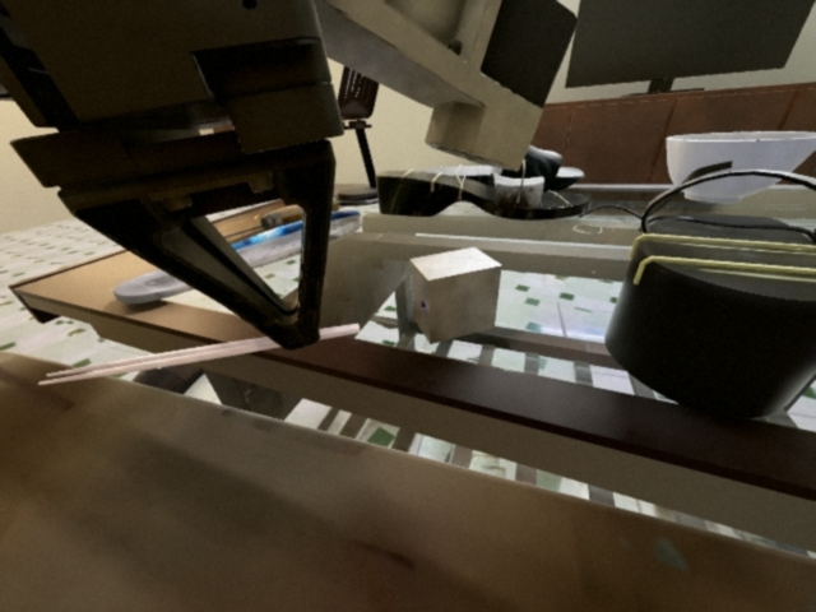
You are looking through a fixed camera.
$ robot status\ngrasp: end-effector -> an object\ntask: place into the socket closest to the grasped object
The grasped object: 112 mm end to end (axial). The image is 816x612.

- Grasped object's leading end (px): (359, 328)
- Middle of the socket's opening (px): (423, 306)
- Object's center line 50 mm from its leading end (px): (238, 347)
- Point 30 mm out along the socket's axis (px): (362, 320)
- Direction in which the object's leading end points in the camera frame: [0.95, -0.14, 0.28]
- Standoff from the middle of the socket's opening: 32.1 mm
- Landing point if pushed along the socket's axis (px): (424, 312)

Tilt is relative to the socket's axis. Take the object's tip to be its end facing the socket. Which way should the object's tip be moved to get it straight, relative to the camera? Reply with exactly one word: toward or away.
toward

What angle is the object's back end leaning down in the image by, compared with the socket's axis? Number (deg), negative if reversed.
-4

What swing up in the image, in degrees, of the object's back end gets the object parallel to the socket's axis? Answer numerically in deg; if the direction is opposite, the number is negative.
-4
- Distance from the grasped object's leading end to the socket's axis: 3.4 mm
